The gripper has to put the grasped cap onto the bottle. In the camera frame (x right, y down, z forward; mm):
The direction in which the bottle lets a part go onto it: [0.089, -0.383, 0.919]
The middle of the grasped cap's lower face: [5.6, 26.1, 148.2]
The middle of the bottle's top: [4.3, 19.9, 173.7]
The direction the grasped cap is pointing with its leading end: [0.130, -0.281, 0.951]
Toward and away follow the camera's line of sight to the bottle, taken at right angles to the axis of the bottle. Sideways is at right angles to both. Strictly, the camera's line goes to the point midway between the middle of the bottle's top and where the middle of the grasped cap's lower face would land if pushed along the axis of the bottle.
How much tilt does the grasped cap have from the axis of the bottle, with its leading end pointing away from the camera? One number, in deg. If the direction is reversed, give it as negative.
6

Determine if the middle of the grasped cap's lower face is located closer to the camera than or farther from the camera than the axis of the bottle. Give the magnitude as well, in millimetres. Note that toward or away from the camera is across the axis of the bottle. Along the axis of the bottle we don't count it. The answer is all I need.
closer, 4 mm

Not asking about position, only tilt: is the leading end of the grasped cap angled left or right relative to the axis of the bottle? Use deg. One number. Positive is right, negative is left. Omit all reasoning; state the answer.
3

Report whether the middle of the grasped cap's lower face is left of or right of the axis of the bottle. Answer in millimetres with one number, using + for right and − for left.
3
